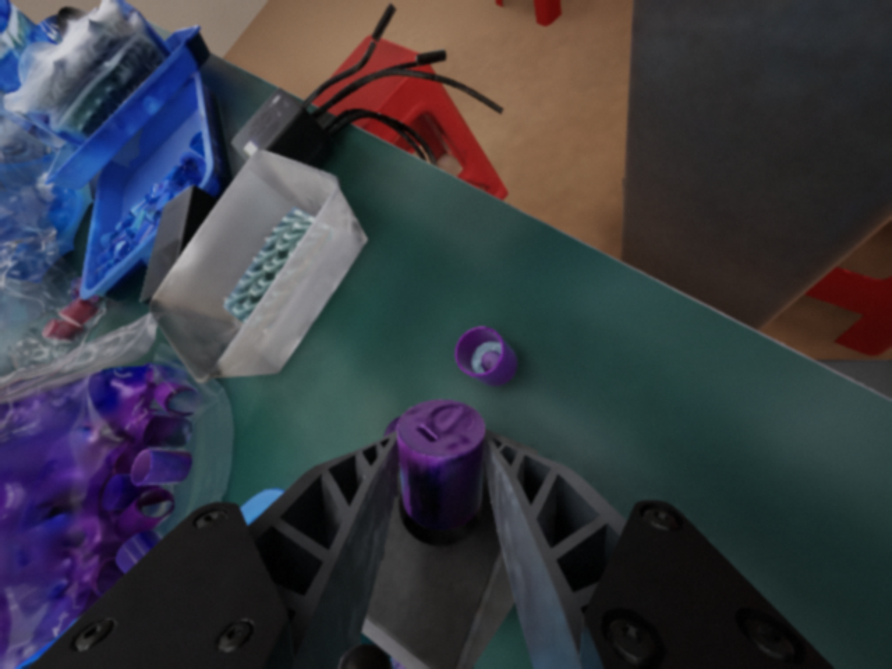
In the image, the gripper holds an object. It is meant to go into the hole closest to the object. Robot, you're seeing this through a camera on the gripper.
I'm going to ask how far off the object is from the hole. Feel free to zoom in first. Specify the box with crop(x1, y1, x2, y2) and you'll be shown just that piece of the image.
crop(360, 390, 550, 580)
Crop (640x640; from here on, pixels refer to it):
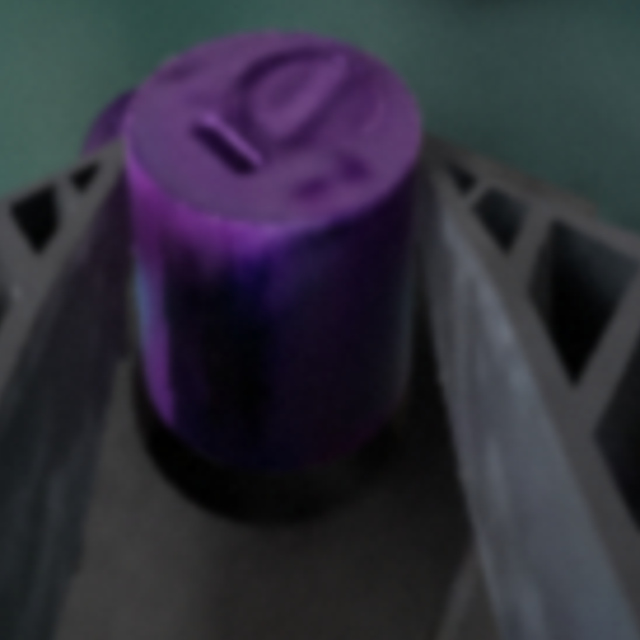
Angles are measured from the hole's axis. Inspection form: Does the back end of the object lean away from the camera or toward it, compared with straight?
The back end leans 10.7° away from the camera.
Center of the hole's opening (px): (270, 374)
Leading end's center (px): (276, 350)
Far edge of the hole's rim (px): (268, 250)
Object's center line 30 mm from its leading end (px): (273, 116)
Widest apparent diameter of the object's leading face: 264 px
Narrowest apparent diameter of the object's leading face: 224 px
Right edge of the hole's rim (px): (408, 370)
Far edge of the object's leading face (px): (274, 249)
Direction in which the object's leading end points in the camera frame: [0.01, 0.91, 0.41]
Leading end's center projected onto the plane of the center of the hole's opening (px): (277, 371)
